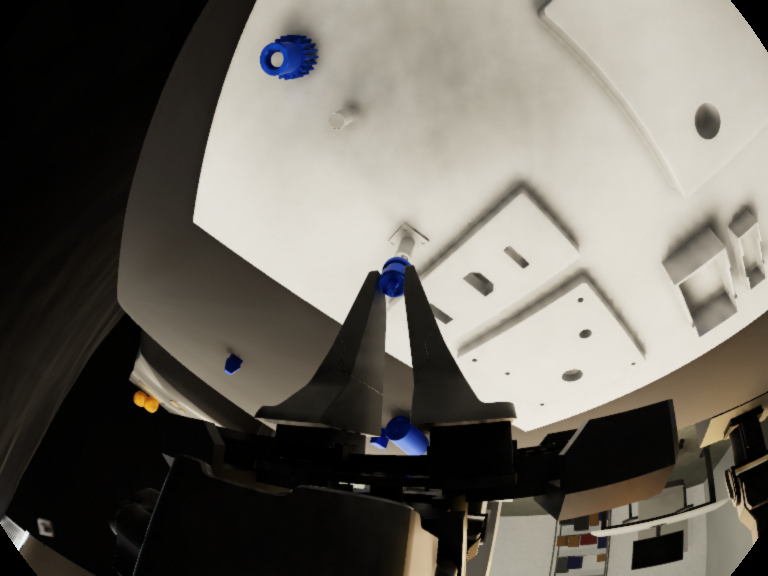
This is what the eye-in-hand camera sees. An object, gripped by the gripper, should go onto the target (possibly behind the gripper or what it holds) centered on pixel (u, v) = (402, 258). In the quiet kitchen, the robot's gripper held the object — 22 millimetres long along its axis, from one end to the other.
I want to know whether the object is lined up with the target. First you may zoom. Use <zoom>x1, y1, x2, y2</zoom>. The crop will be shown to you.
<zoom>330, 220, 450, 340</zoom>
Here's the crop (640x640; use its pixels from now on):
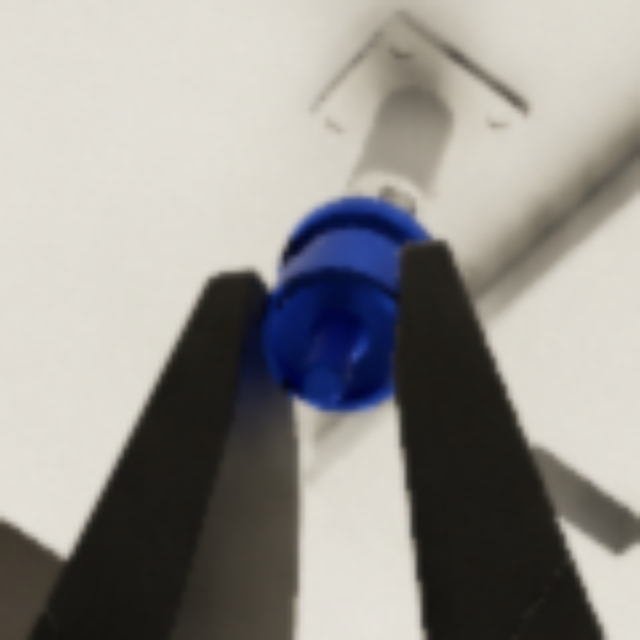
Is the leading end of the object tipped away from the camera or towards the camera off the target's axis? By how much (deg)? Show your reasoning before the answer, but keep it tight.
If it were straight, the object would be seen about 41° from end-on
It's seen about 26° from end-on
Its rear end leans 41 - 26 = 15° towards the camera, so its leading end points away from the camera
Answer: 15° away
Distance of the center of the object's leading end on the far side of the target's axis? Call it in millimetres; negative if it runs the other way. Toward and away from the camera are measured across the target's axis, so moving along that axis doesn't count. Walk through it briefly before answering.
Leading end at [362, 269], target at [384, 205]
Gap along the axis ≈ 14.4 mm
Pushed straight on, it lands at [396, 177]
Its miss has a component of 30.6 px towards the camera
Scale that way ≈ 8.03 px/mm
Offset = 30.6 / 8.03 = 3.8 mm
Answer: -3.8
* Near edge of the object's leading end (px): [388, 199]
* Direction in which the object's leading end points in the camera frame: [0.18, -0.46, 0.87]
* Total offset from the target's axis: 3.8 mm
